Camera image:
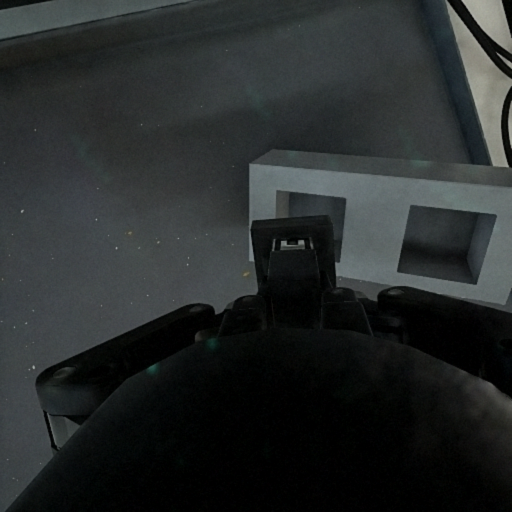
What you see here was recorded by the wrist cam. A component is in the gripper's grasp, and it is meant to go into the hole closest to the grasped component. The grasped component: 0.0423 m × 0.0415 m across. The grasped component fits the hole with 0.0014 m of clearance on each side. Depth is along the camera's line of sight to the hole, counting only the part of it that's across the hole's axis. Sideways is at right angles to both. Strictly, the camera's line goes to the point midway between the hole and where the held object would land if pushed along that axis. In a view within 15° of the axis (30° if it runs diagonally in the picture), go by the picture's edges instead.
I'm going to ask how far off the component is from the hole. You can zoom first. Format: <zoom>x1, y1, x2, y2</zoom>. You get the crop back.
<zoom>210, 140, 410, 340</zoom>
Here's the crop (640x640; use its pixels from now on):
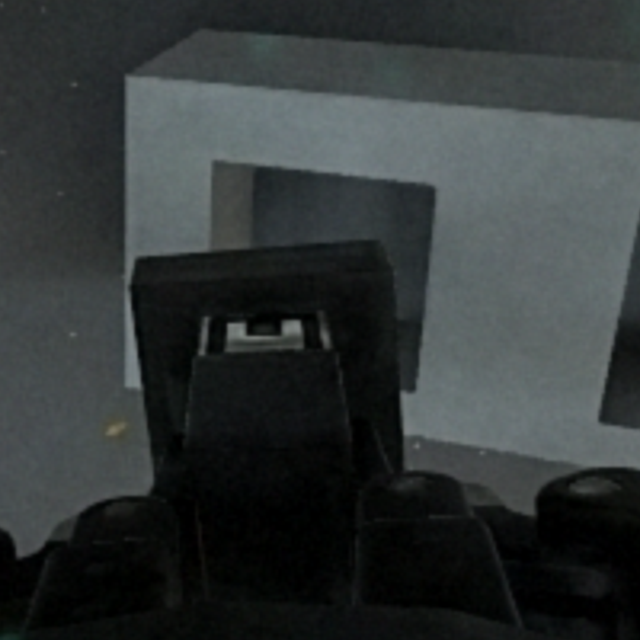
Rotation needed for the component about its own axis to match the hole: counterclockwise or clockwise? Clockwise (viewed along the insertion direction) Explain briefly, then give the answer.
Across its leading end, its midline runs from (149, 367) to (394, 351)
Matched to the hole, that would run from (148, 353) to (393, 366)
So it's rolled about 8° counterclockwise
Final answer: Clockwise
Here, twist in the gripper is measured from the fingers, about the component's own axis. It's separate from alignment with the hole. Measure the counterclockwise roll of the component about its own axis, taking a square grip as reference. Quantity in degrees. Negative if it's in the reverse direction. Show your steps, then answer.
Across its leading end, its midline runs from (149, 367) to (394, 351)
Square in the fingers, that would run from (149, 370) to (394, 349)
So it's rolled about 1° clockwise
Final answer: -1
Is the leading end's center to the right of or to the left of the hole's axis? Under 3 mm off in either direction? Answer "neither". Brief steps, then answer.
Leading end at (270, 359), hole at (315, 278)
Gap along the axis ≈ 40.0 mm
Pushed straight in, it lands at (317, 277)
Its miss has a component of 0.6 px right
Scale that way ≈ 4.98 px/mm
Offset = 0.6 / 4.98 = 0.1 mm
Final answer: neither
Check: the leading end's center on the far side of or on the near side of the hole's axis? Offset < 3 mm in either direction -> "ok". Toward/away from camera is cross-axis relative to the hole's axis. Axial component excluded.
ok
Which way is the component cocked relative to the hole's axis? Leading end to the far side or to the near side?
Far side
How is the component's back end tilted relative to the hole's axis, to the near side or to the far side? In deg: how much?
Near side, 7°
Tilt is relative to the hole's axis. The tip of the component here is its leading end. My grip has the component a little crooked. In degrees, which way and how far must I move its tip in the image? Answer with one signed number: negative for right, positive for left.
-12°
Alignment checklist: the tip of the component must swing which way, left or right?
right
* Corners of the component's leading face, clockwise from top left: (134, 255), (390, 236), (396, 457), (161, 470)
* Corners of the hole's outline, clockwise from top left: (212, 159), (442, 185), (415, 393), (204, 359)
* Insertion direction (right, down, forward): [0.33, -0.42, 0.85]
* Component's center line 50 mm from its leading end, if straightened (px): (183, 512)
